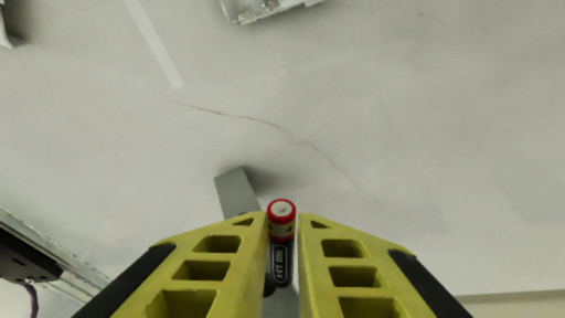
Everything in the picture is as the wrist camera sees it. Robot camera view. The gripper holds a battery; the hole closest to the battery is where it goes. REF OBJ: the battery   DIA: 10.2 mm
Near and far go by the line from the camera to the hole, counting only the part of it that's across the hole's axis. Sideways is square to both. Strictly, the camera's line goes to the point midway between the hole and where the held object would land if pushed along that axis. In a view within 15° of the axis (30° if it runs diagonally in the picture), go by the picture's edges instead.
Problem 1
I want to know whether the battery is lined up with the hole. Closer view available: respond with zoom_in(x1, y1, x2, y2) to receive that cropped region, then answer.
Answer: zoom_in(210, 198, 330, 318)
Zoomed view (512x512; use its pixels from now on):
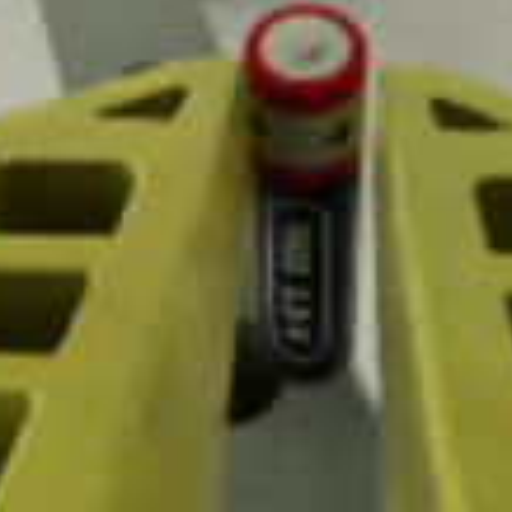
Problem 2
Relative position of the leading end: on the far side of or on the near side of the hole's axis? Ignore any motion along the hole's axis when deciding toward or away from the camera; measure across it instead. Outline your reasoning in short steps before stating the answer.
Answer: Leading end at (306, 342), hole at (237, 371)
Gap along the axis ≈ 5.7 mm
Pushed straight in, it lands at (320, 366)
Its miss has a component of 46.4 px to the near side
Scale that way ≈ 8.72 px/mm
Offset = 46.4 / 8.72 = 5.3 mm
So: Near side
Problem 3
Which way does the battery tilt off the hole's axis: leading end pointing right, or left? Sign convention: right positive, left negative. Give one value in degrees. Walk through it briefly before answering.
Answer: Leading end at (306, 342)
30 mm back along its center line: (305, 154)
If it were straight, that would be at (219, 186)
The difference has a component of 89.8 px right
At about 11.64 px/mm, that's 89.8 / 11.64 = 7.7 mm
Its back end leans asin(7.7 / 30) = 15° that way, so its leading end points left
So: -15
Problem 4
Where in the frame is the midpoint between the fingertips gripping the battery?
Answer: (306, 86)
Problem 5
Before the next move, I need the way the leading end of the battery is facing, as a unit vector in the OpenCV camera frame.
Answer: [0.00, 0.81, 0.58]
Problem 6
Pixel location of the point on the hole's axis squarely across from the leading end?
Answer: (221, 347)
